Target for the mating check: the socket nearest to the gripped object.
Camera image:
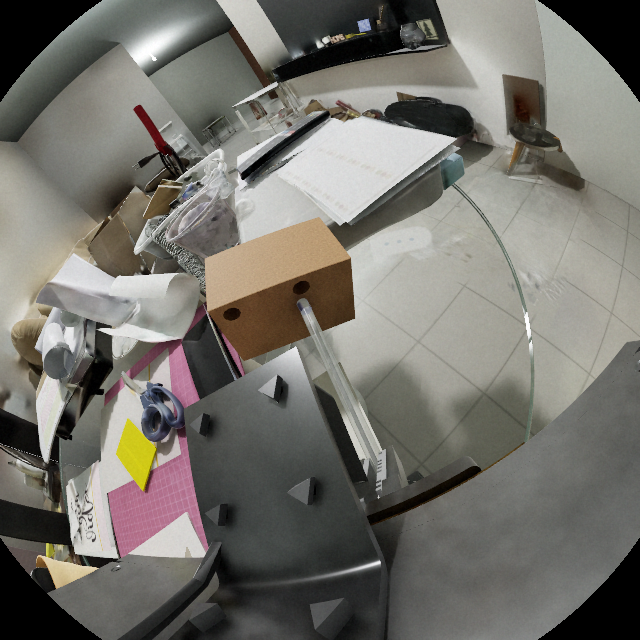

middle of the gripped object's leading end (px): [301, 302]
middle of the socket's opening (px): [301, 287]
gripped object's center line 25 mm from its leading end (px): [313, 328]
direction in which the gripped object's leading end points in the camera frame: [-0.35, -0.71, 0.61]
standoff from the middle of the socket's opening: 3.7 mm
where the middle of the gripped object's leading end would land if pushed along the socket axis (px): [300, 298]
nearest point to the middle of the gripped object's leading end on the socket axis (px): [302, 291]

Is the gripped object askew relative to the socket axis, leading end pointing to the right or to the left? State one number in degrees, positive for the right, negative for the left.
-1

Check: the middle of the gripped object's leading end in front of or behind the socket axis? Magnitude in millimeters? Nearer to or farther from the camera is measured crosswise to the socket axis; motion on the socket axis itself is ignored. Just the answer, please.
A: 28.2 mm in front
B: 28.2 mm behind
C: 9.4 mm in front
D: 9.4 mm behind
D

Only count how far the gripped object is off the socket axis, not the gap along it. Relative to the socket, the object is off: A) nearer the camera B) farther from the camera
B
